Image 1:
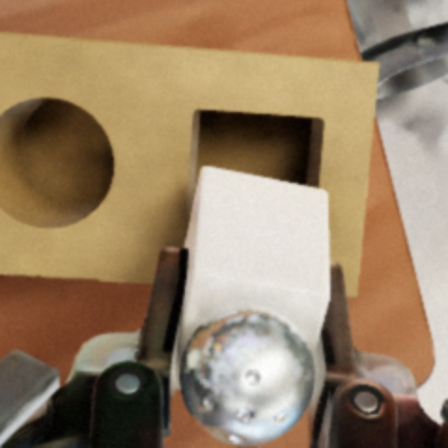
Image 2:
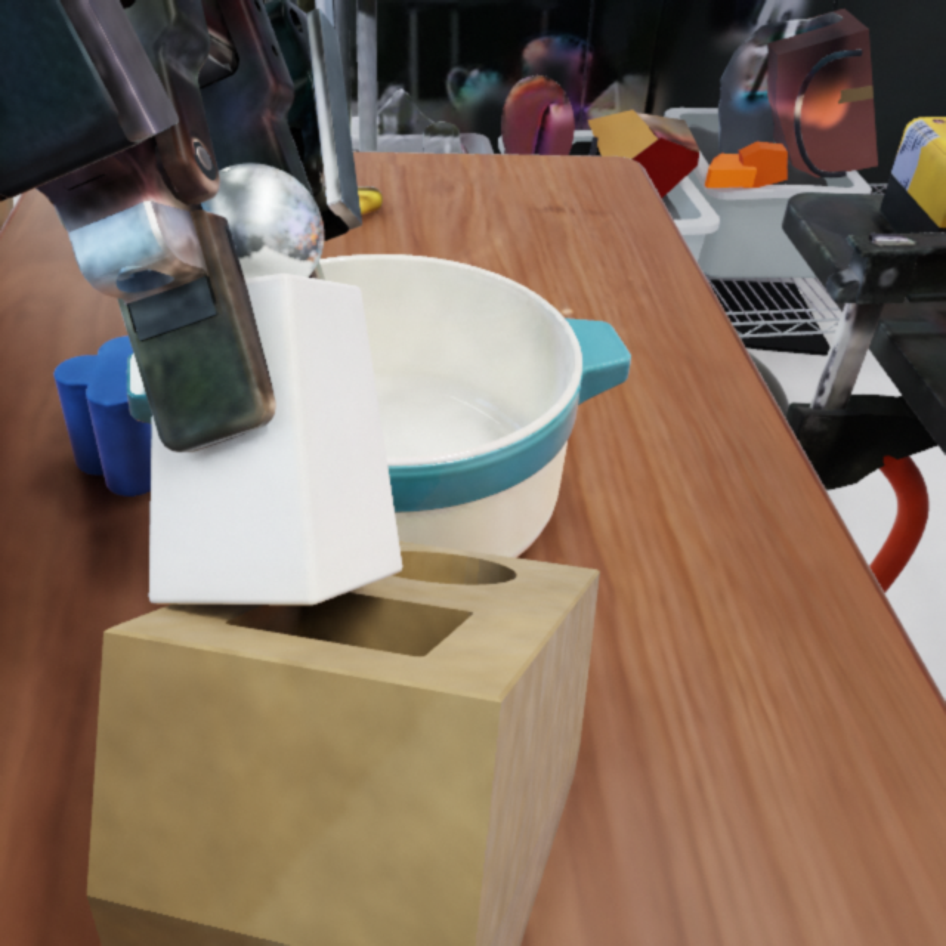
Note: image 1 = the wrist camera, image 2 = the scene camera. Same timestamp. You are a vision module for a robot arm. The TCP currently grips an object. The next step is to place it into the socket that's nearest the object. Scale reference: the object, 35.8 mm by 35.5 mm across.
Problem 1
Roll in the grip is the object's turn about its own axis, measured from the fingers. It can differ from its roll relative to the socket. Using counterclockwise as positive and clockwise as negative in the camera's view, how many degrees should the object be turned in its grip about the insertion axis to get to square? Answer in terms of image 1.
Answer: +7°
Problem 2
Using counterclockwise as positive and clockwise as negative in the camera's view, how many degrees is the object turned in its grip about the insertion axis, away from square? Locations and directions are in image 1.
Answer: -7°
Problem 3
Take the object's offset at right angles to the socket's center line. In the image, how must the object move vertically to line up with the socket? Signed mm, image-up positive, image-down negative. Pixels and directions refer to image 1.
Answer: +15.5 mm
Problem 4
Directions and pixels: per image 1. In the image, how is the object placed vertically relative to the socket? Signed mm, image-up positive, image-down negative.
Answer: -15.5 mm
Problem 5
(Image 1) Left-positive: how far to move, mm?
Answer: -0.8 mm
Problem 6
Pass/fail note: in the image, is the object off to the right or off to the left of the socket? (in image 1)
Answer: Off to the left
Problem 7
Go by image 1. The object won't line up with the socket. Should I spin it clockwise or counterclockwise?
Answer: Spin it 8° counterclockwise.
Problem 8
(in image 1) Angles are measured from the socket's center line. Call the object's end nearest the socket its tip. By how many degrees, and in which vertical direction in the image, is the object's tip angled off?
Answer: 10° up
